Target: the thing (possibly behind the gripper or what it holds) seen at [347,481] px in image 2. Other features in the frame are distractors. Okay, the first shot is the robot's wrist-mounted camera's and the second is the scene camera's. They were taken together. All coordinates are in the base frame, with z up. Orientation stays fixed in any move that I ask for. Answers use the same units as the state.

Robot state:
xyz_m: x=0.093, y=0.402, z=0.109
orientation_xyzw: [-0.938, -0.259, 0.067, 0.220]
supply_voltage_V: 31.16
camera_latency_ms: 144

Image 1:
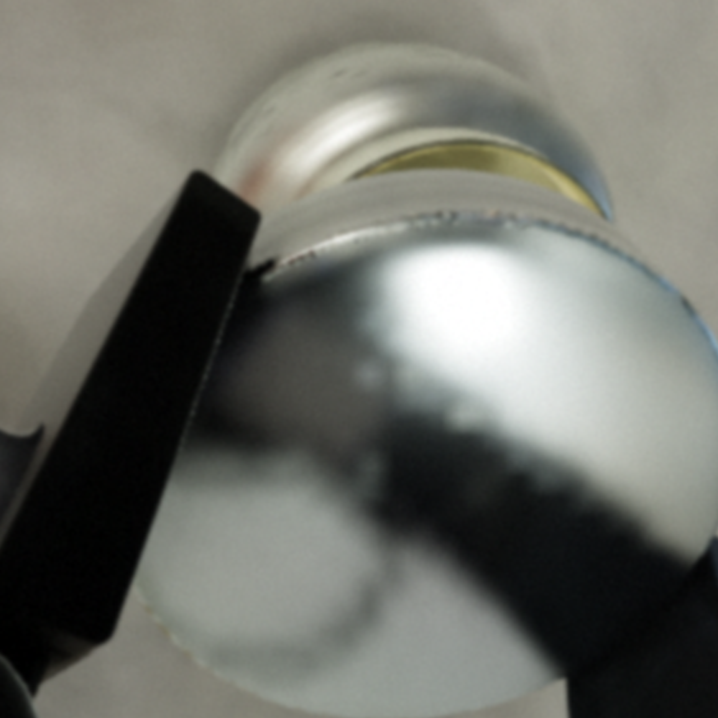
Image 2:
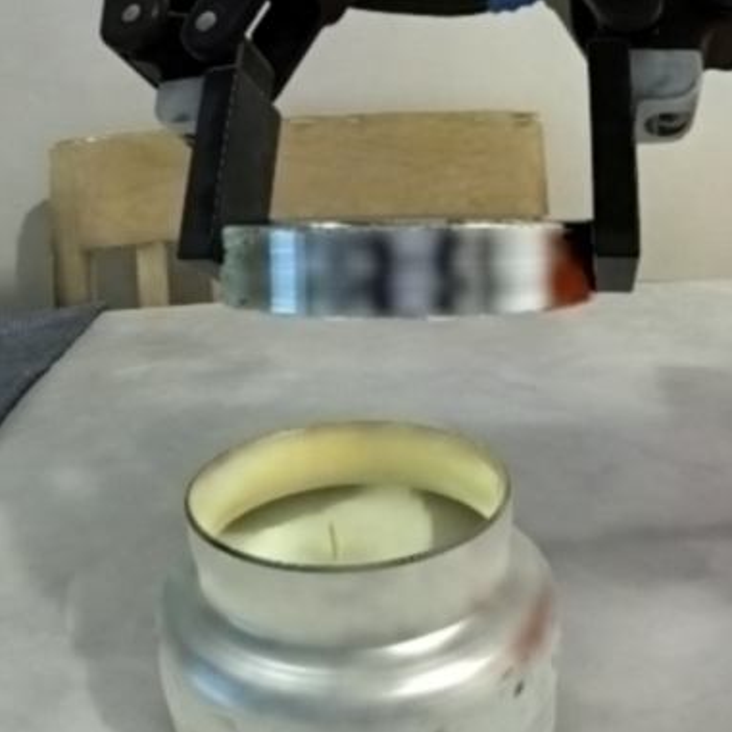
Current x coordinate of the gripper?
0.093 m
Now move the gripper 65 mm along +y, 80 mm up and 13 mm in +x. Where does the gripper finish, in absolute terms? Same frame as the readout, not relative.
x=0.106, y=0.467, z=0.189
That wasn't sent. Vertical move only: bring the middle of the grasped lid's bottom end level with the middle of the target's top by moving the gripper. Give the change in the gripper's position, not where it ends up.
x=0.000, y=0.000, z=-0.033
